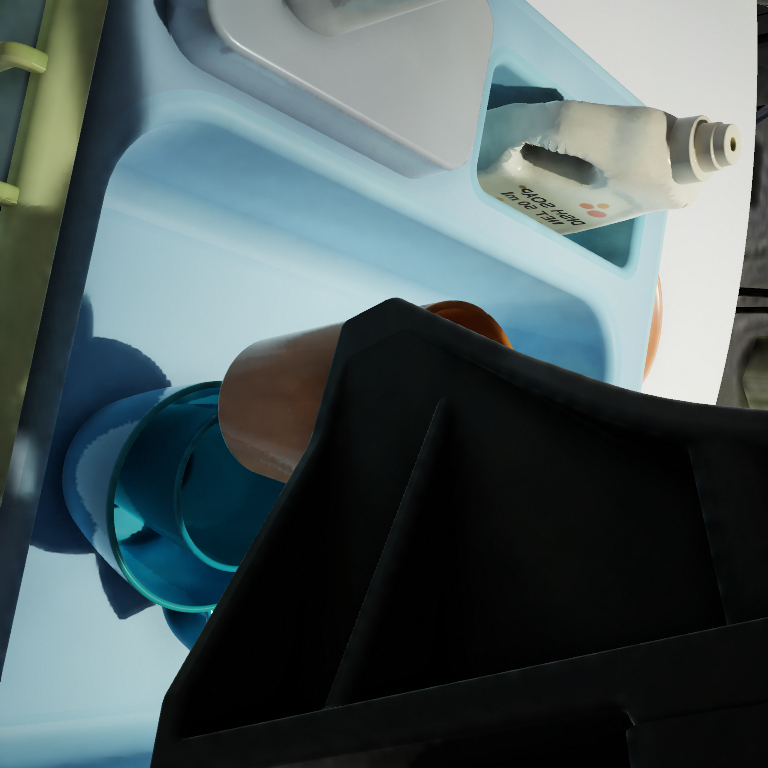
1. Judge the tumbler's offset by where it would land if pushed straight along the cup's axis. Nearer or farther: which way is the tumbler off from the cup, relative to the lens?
Nearer
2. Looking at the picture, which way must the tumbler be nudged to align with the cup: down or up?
Down
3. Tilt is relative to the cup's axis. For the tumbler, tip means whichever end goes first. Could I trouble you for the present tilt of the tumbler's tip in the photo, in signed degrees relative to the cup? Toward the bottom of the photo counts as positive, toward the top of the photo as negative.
+4°
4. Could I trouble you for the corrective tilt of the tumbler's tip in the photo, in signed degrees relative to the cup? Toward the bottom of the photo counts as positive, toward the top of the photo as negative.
-4°
